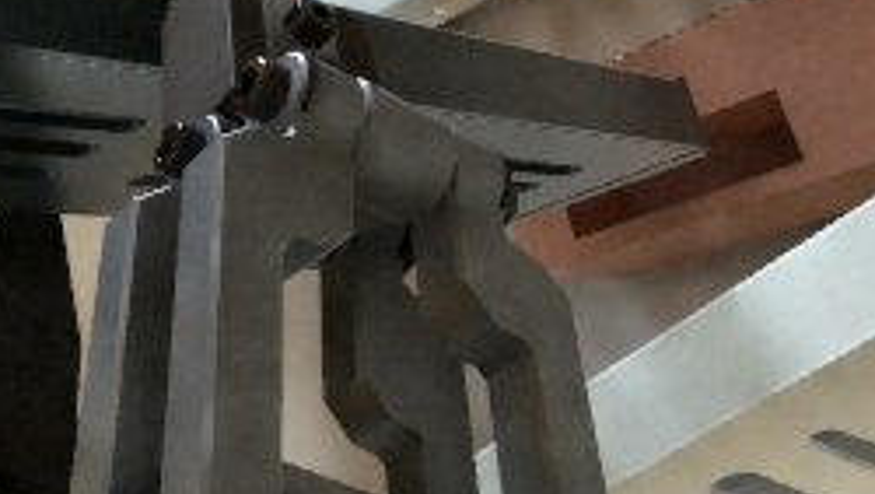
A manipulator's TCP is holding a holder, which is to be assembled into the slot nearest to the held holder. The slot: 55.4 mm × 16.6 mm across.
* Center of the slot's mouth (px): x=669, y=168
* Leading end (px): x=619, y=164
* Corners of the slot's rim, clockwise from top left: x=554, y=174, x=775, y=88, x=804, y=160, x=575, y=239
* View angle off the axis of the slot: 27 degrees
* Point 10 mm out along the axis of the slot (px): x=647, y=165
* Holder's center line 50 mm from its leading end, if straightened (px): x=488, y=148
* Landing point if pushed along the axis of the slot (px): x=656, y=169
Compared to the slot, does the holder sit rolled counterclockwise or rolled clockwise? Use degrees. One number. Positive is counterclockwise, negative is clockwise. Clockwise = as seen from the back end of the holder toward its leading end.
0
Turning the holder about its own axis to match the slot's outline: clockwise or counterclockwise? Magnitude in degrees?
0 degrees
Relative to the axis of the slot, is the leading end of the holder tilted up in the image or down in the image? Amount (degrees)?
0 degrees
